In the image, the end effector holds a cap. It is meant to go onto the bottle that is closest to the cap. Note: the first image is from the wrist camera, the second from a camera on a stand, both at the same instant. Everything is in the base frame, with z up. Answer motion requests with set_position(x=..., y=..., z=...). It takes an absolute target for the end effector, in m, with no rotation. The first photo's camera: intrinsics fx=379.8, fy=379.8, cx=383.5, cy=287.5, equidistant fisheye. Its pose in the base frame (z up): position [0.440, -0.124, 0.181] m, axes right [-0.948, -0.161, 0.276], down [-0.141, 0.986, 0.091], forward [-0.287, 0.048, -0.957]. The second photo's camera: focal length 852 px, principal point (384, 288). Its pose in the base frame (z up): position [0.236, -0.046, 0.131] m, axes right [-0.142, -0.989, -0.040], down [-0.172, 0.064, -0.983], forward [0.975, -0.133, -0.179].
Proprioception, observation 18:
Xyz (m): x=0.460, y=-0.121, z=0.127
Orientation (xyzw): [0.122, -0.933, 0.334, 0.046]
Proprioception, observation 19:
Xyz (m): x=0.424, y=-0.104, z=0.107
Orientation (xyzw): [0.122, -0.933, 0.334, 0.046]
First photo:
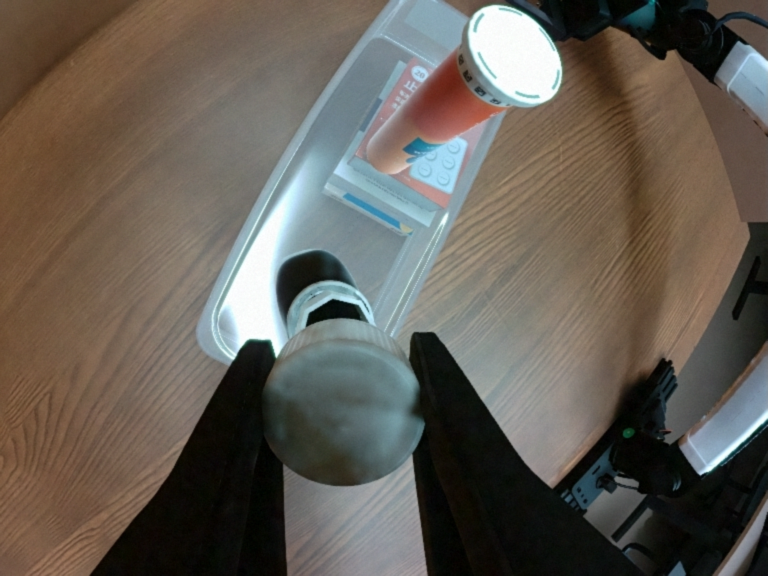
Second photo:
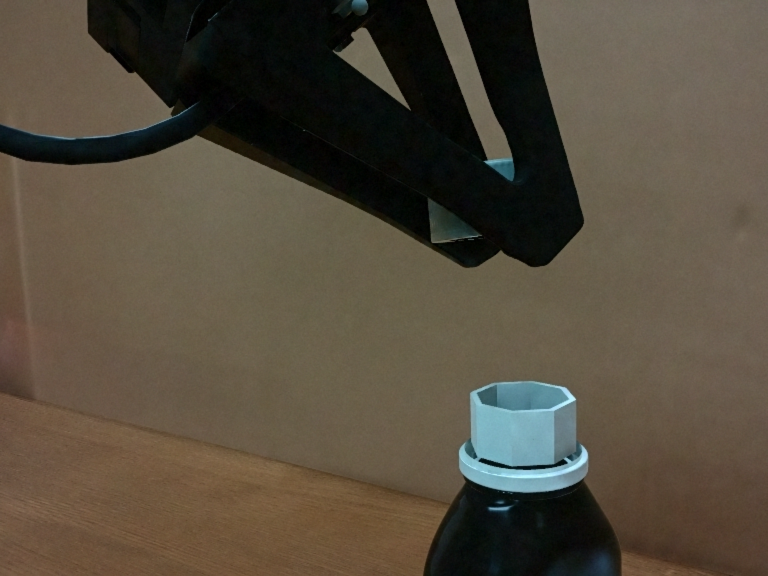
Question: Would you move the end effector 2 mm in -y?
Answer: set_position(x=0.424, y=-0.106, z=0.107)
